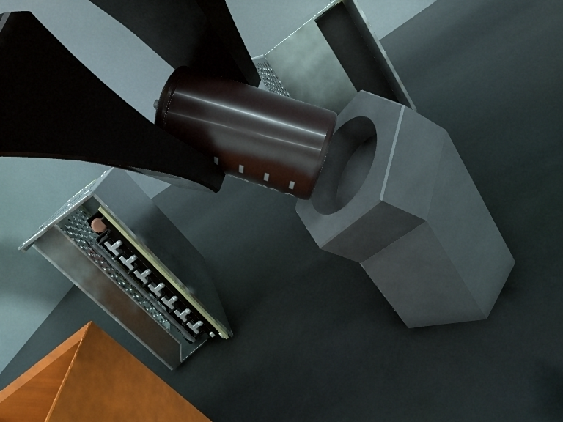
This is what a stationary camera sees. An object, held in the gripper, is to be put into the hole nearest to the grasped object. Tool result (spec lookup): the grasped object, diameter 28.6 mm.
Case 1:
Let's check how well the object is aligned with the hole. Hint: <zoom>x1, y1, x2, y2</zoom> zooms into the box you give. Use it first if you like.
<zoom>70, 0, 420, 350</zoom>
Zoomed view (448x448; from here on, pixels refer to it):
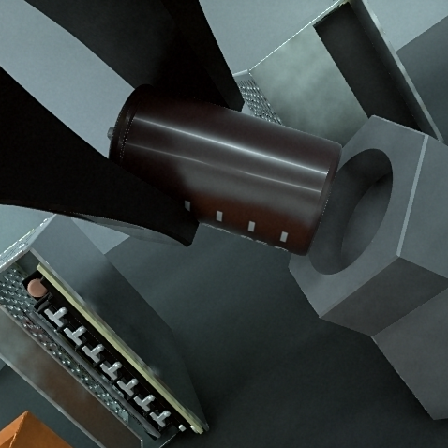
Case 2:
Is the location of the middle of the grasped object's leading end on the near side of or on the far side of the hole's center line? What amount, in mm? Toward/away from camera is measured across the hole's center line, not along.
0 mm
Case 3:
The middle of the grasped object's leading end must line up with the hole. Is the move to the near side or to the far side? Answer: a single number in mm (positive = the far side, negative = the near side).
0
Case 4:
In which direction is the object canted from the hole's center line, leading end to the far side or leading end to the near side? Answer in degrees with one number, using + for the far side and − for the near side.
-24.7
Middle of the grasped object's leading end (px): (325, 202)
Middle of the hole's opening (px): (346, 211)
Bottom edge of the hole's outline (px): (316, 271)
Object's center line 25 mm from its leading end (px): (228, 171)
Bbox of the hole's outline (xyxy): [308, 148, 392, 274]
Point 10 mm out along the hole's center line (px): (313, 195)
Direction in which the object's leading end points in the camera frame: [0.95, 0.31, -0.04]
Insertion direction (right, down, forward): [0.86, 0.33, 0.40]
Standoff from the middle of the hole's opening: 6 mm
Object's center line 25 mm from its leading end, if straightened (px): (234, 159)
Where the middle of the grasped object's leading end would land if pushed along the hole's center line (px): (346, 212)
